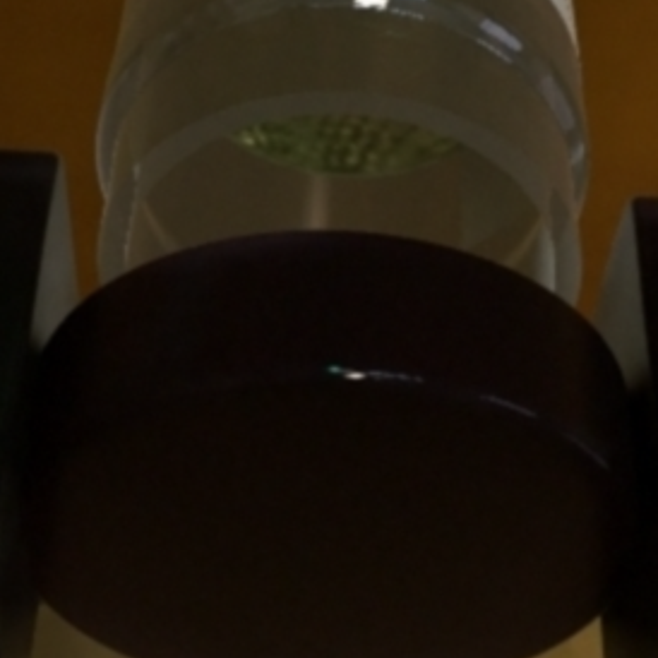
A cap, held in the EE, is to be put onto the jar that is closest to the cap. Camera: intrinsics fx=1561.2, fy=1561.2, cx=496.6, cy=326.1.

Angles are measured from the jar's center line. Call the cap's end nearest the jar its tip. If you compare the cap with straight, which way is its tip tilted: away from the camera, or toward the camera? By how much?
Toward the camera, 5 degrees

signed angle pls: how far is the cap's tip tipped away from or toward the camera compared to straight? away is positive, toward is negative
-5°

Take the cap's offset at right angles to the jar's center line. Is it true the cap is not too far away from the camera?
No

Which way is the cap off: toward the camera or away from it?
Away from the camera, 1.8 mm.
